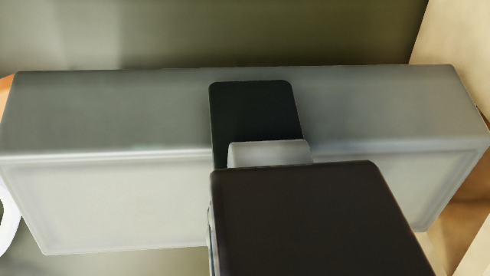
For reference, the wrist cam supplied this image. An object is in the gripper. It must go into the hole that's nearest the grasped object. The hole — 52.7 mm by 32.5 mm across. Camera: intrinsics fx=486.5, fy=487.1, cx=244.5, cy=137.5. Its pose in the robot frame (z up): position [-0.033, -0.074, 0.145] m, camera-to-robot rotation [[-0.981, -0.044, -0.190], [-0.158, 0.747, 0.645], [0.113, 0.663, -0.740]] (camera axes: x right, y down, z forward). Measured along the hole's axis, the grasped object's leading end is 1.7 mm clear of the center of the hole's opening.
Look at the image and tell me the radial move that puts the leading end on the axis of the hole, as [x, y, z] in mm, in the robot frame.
[-0.4, 4.2, 10.8]
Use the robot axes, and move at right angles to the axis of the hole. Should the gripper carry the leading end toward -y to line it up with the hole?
No
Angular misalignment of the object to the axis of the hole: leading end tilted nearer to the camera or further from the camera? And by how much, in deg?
0.3° nearer
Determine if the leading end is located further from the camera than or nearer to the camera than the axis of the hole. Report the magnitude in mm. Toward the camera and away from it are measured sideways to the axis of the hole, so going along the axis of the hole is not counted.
4 mm further
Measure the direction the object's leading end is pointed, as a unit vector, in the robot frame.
[-0.99, -0.11, 0.00]
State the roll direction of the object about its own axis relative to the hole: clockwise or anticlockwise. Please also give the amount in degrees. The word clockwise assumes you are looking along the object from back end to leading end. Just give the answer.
9.2° clockwise
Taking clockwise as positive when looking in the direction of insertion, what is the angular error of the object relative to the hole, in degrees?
9.2°
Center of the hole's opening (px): x=455, y=186
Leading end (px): x=440, y=153
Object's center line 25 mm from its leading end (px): x=364, y=156
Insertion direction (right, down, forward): [0.99, -0.03, 0.12]
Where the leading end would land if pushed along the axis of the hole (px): x=445, y=152
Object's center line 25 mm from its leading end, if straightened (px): x=365, y=155
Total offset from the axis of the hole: 12 mm
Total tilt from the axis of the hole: 0.3°
